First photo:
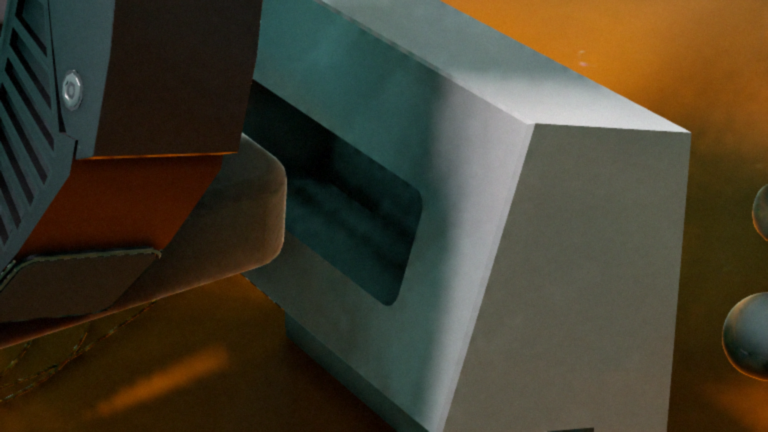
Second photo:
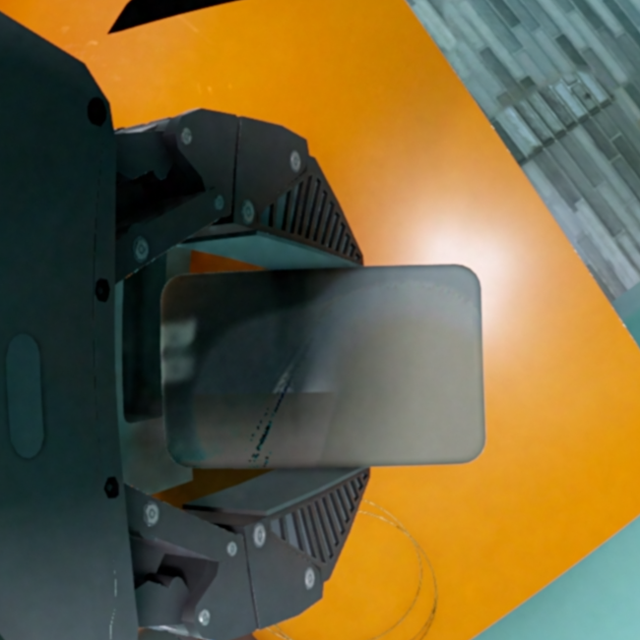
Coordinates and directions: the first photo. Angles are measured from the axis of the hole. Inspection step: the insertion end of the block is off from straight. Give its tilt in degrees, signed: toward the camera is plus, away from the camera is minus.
3°
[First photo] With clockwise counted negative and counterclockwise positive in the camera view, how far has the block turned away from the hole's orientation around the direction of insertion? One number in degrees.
-3°
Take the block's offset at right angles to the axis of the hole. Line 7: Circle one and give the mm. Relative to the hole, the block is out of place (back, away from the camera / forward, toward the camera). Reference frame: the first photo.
Back, away from the camera, 14.0 mm
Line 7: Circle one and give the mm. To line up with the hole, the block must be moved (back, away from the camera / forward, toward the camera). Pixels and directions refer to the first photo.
Forward, toward the camera, 14.0 mm
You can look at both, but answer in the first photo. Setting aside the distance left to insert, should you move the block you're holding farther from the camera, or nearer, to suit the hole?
Nearer
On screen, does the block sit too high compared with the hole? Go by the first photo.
Yes
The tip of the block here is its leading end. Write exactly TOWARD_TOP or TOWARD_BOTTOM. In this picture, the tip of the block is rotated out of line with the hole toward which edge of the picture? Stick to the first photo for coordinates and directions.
TOWARD_TOP
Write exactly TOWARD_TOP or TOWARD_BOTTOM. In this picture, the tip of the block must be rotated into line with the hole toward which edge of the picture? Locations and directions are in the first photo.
TOWARD_BOTTOM
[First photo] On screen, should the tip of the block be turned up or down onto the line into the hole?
down
